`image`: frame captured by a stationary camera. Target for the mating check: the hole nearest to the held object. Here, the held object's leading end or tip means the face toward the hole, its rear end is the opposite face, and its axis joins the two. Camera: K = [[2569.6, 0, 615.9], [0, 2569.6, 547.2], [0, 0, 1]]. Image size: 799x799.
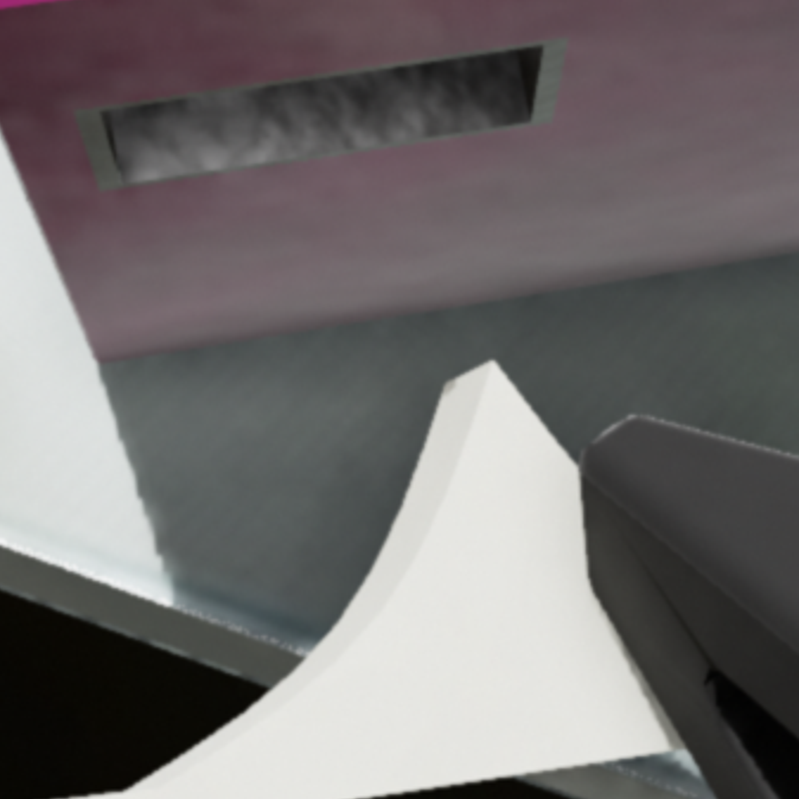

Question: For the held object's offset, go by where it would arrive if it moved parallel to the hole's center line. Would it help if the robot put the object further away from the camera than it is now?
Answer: No

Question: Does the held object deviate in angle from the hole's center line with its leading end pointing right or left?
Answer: right

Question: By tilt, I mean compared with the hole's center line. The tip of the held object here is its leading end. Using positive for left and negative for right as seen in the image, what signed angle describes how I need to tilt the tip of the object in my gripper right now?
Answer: 3°

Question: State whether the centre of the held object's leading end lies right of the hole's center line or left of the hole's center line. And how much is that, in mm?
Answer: right, 6 mm

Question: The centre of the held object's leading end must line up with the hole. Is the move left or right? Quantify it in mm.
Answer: left, 6 mm

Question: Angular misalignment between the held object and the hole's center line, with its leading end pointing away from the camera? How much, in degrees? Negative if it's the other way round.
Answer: -6

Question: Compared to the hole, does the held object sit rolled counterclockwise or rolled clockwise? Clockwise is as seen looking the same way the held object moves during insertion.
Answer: clockwise
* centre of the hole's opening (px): (326, 116)
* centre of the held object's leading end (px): (470, 371)
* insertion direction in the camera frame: [-0.19, -0.97, 0.16]
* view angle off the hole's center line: 70 deg
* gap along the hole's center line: 14 mm
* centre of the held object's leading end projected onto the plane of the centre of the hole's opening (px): (432, 170)
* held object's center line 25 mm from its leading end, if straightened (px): (541, 750)
